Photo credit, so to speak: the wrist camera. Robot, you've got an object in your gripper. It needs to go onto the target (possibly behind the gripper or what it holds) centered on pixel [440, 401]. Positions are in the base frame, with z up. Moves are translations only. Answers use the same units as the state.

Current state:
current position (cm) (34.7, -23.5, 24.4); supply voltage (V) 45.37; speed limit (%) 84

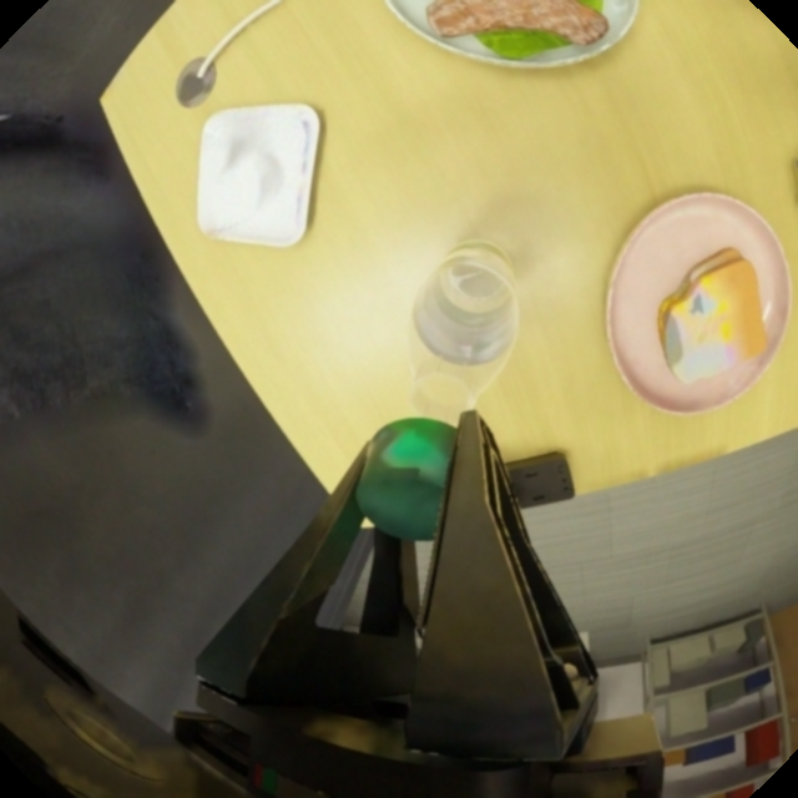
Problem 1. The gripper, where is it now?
(34.7, -23.5, 24.4)
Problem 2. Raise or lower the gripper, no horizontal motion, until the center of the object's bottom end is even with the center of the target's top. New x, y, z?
(34.7, -23.5, 20.9)
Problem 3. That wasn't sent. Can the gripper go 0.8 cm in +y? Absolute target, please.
(34.7, -22.7, 24.4)
